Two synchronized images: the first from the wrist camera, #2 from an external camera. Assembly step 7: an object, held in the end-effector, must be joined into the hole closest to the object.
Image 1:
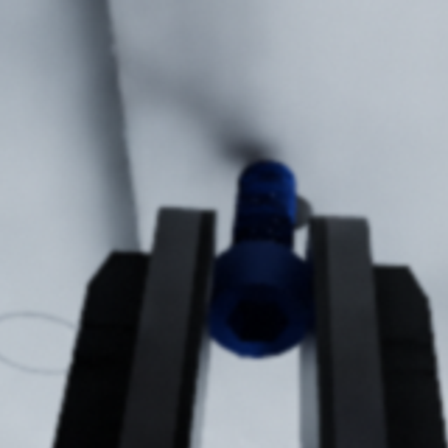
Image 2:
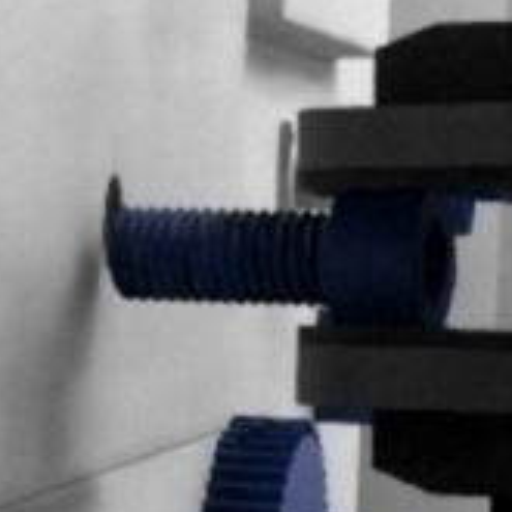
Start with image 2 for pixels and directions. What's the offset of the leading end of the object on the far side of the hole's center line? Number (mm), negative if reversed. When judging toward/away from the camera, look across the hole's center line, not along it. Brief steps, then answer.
Image 2: leading end at [124, 253], hole at [113, 225]
Image 1: leading end at [267, 182], hole at [282, 212]
Let g be the gap along the axis, d the offset away from image 2's camera, and s the offset downward in image 2
s ≈ 2.5 mm
In image 2 it looks 1.0 mm out along the axis: 0.98 g + 0.19 d = 1.0
In image 1 it looks -4.1 mm out along the axis: 0.76 g + 0.65 d = -4.1
Solving: g = 2.9 mm, d = -9.7 mm
=> -9.7
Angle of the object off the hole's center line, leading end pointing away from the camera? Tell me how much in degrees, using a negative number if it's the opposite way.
11
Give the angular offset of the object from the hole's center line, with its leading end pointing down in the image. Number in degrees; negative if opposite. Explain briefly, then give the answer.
Leading end at [124, 253]
20 mm back along its center line: [345, 259]
If it were straight, that would be at [354, 262]
The difference has a component of 3.0 px up in the image
At about 11.69 px/mm, that's 3.0 / 11.69 = 0.3 mm
Its tail end leans asin(0.3 / 20) = 1° that way, so its leading end points down in the image
=> 1
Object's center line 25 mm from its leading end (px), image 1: [258, 305]
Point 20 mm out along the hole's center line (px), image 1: [275, 322]
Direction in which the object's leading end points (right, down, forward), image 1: [0.01, -0.61, 0.79]
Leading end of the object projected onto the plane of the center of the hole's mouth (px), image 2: [92, 251]
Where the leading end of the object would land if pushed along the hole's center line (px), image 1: [268, 167]
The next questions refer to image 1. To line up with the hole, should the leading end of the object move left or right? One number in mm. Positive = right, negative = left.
2.6
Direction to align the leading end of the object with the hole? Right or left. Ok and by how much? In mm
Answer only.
Right, 2.6 mm
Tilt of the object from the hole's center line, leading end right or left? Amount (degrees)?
Left, 1°
